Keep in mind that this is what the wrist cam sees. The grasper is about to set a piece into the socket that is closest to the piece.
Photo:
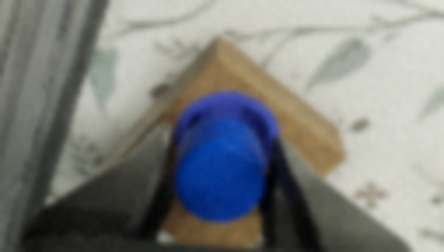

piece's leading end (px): (219, 156)
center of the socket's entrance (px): (227, 138)
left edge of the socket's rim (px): (184, 137)
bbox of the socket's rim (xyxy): [184, 101, 270, 174]
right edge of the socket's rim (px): (270, 139)
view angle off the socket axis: 35°
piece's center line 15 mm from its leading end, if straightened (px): (218, 185)
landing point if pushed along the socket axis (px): (220, 137)

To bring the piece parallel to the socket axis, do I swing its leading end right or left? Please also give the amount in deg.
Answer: right, 1°

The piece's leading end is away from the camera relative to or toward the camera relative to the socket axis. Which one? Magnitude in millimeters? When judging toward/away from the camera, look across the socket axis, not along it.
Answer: toward, 0.5 mm

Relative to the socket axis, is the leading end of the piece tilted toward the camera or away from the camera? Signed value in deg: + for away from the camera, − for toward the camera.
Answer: +6
